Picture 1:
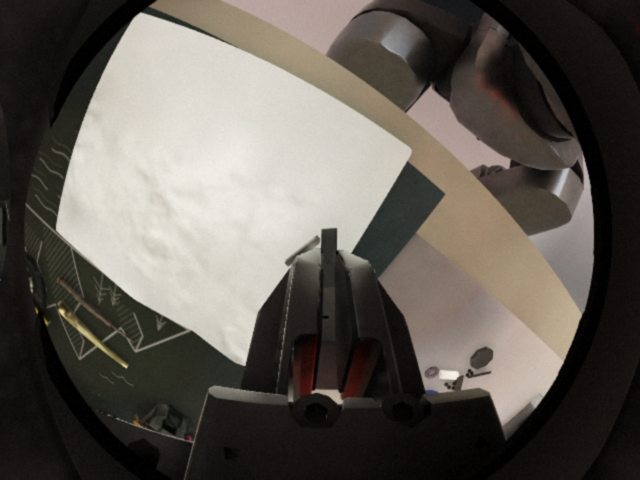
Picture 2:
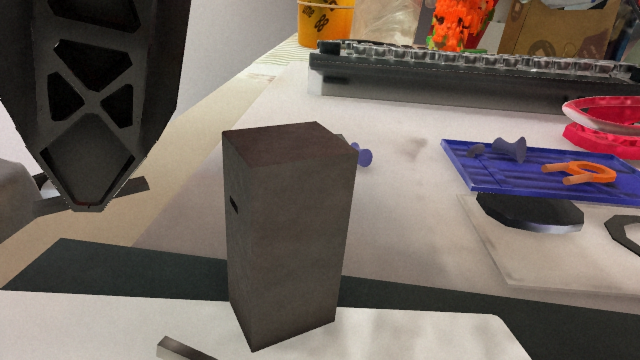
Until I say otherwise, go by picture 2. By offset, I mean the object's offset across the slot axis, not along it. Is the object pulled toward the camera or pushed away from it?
pulled
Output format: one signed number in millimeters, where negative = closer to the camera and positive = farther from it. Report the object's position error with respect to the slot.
-2.5
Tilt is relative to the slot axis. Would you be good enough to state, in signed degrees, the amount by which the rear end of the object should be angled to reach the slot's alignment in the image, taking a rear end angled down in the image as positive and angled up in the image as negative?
-5°
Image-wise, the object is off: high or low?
High
